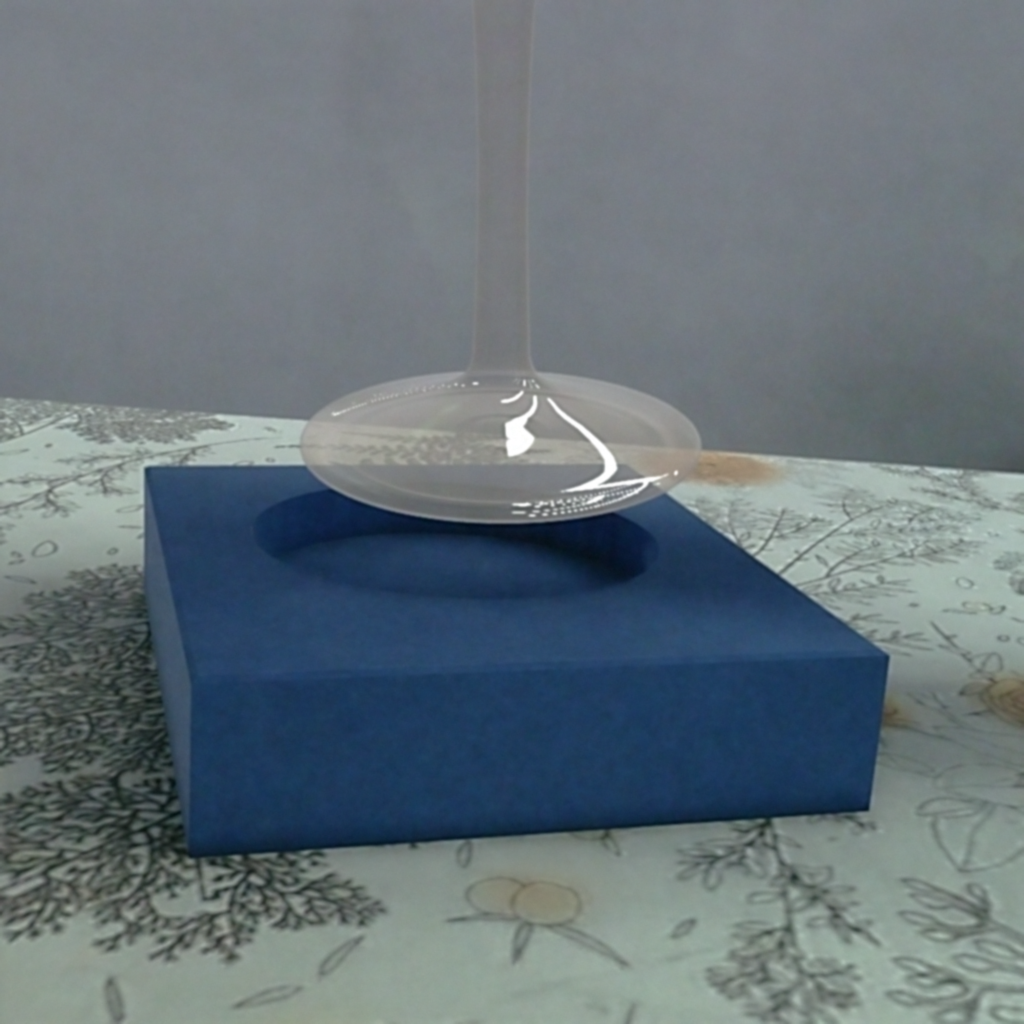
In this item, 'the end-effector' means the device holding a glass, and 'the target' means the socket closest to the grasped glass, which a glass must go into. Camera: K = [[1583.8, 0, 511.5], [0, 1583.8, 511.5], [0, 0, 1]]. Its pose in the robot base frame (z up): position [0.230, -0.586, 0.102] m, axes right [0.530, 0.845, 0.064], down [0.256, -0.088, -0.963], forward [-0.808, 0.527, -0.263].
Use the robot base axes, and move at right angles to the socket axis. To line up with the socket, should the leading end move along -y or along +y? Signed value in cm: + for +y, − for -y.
-0.87
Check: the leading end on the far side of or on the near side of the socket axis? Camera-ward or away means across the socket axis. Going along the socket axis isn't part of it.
Far side
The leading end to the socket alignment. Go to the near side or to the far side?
Near side
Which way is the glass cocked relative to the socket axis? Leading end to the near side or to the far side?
Far side
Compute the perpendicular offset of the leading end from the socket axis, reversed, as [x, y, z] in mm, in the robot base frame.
[1.2, -8.7, 0.0]
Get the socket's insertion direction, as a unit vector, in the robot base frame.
[0.00, 0.00, -1.00]
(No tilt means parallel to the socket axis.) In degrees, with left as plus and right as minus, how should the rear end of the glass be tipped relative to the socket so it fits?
-3°
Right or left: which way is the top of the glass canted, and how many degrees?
Left, 3 degrees
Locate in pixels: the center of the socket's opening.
(456, 533)
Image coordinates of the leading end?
(500, 446)
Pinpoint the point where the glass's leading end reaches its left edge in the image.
(301, 444)
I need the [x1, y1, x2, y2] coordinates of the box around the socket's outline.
[252, 482, 658, 598]
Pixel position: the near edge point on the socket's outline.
(449, 597)
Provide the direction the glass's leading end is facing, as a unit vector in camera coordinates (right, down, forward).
[-0.01, 0.92, 0.39]
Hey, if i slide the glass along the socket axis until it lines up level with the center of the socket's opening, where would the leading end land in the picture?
(495, 527)
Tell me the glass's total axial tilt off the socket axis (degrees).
8
